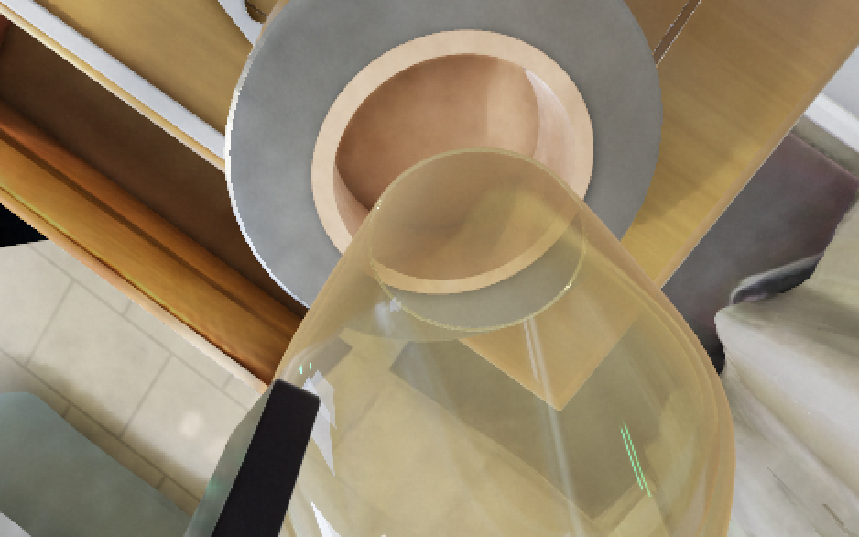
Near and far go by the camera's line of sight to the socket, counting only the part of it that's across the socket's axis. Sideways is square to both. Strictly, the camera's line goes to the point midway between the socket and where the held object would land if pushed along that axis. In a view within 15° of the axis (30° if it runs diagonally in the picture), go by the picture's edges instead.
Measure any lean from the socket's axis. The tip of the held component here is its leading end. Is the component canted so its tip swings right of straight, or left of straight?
Right

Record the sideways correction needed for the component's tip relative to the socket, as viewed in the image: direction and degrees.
Left, 10.9°

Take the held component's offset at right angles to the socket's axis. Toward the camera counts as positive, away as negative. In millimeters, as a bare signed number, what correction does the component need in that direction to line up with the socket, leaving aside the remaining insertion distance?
10

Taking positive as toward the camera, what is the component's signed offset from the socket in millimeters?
-10 mm

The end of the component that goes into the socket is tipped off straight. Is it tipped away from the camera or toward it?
away

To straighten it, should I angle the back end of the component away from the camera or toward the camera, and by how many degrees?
Away from the camera, 4.7 degrees

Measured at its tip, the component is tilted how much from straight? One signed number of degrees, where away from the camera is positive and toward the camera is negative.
+4.7°
